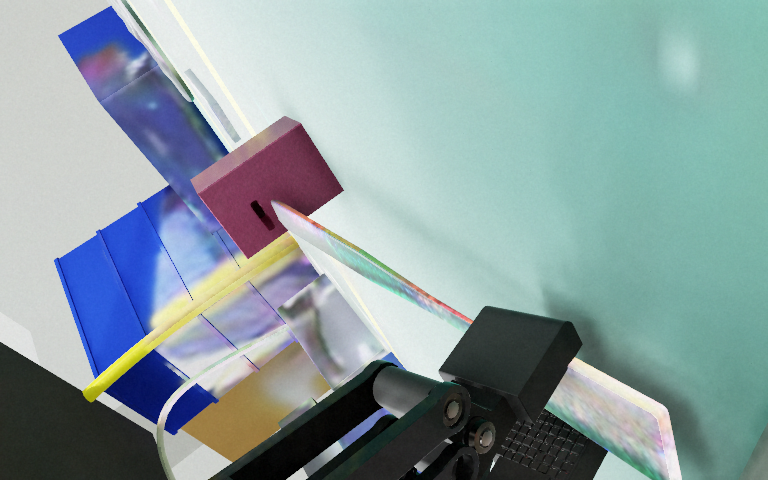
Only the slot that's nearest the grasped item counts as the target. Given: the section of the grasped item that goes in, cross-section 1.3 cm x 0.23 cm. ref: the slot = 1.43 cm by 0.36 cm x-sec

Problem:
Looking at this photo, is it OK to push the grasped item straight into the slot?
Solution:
Not yet. Swing the grasped item's back end 7 deg to the left, pivoting on its leading end. Turn it 9 deg anticlockwise, as seen from its back end. Shift the grasped item 5.1 mm to the left and 2.3 mm toward the bottom of the picture. Then slide it straight in.
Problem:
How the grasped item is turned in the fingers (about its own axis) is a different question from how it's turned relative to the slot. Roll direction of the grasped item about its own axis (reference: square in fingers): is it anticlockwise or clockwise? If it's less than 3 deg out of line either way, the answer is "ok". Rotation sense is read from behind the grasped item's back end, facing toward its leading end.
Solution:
Clockwise
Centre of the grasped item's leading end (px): (276, 210)
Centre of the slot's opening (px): (263, 215)
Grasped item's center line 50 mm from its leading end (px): (327, 241)
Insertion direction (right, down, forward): [-0.36, -0.27, 0.89]
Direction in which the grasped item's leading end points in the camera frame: [-0.48, -0.24, 0.84]
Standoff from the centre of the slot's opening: 2.8 mm
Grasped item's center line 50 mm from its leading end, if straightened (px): (309, 245)
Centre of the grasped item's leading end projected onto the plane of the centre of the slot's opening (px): (275, 209)
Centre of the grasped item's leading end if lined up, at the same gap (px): (264, 217)
